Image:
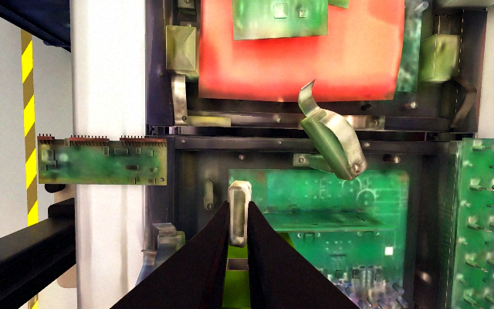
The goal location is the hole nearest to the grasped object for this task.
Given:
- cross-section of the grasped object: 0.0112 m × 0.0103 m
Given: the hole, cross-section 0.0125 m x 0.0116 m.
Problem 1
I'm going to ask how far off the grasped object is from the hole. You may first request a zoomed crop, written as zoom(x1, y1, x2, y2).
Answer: zoom(200, 159, 350, 309)
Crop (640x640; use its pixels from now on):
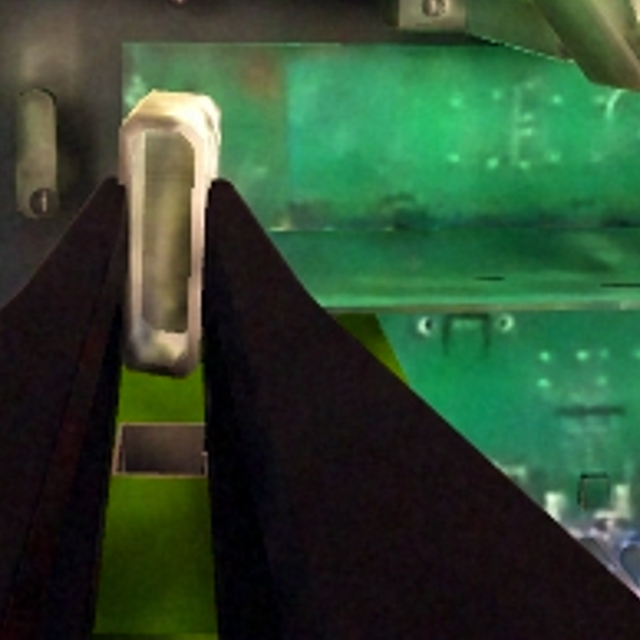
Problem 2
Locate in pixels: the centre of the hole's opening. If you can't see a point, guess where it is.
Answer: [163, 448]
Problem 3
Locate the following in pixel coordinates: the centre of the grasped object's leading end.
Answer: [164, 351]
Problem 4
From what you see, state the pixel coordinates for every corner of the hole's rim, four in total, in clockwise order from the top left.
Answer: [123, 424], [206, 425], [208, 474], [116, 473]
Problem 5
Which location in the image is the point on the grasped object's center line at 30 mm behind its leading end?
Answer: [171, 145]
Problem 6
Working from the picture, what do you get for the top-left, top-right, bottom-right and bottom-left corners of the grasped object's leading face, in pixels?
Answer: [137, 324], [209, 334], [195, 381], [117, 369]
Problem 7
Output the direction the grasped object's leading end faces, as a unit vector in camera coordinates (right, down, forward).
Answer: [-0.04, 0.98, 0.20]
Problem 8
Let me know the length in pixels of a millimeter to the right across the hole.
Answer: 7.0
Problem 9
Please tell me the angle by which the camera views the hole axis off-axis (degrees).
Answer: 58°
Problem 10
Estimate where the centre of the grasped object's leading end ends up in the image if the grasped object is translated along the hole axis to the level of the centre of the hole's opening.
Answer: [162, 466]
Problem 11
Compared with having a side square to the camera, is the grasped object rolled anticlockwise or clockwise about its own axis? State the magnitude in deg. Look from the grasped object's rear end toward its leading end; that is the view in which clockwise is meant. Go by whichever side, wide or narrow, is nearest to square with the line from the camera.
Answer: Clockwise, 12°
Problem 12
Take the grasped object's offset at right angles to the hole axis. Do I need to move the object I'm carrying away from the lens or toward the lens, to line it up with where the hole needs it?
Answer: I need to move it away from the lens.
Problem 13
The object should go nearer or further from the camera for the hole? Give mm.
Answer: Further, 4 mm.
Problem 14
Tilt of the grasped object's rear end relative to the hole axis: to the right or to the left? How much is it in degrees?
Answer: Right, 1°
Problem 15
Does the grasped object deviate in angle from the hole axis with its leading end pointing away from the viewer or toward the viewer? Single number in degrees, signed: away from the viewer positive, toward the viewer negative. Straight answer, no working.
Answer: 9
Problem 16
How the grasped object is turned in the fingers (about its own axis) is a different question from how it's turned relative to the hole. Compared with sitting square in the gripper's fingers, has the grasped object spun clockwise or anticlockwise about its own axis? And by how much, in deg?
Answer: Clockwise, 13°
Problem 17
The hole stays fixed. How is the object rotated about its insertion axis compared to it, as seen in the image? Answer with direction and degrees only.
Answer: clockwise 11 degrees
